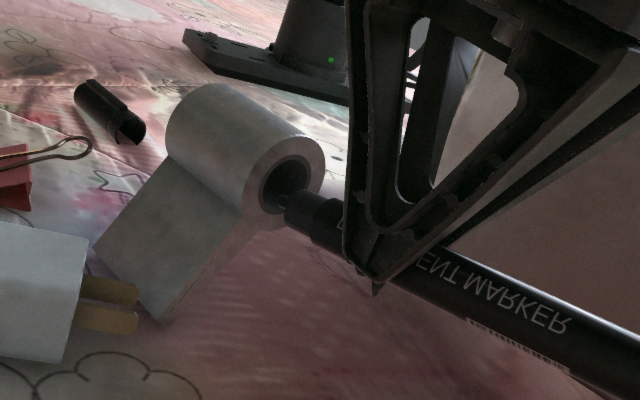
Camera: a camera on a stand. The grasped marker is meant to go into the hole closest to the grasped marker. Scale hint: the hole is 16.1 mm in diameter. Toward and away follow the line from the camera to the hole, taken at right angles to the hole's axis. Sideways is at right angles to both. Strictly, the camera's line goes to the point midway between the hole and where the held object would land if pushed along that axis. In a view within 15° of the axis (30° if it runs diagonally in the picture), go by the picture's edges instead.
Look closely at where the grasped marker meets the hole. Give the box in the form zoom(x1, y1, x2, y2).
zoom(190, 100, 380, 290)
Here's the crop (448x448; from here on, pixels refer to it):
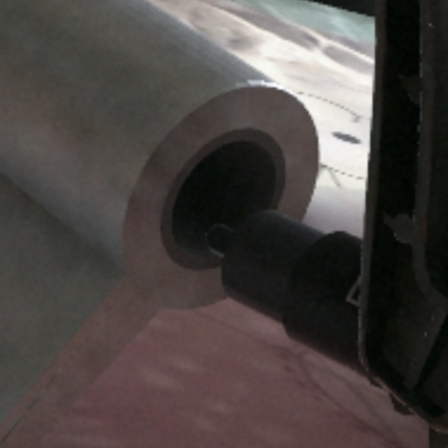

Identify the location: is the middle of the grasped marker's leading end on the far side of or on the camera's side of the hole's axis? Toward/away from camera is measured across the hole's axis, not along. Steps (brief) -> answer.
Leading end at (209, 234), hole at (224, 200)
Gap along the axis ≈ 2.2 mm
Pushed straight in, it lands at (198, 225)
Its miss has a component of 6.3 px towards the camera
Scale that way ≈ 5.39 px/mm
Offset = 6.3 / 5.39 = 1.2 mm
=> Camera's side

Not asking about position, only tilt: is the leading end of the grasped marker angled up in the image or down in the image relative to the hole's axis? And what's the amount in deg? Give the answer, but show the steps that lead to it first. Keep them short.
Leading end at (209, 234)
20 mm back along its center line: (335, 294)
If it were straight, that would be at (318, 316)
The difference has a component of 27.4 px up in the image
At about 8.9 px/mm, that's 27.4 / 8.9 = 3.1 mm
Its tail end leans asin(3.1 / 20) = 9° that way, so its leading end points down in the image
=> Down, 9 degrees

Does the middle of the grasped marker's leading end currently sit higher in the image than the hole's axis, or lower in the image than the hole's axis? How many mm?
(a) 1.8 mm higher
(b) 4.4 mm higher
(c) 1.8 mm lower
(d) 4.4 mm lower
d
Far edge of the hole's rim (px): (258, 225)
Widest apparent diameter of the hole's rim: 132 px
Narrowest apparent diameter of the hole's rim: 86 px
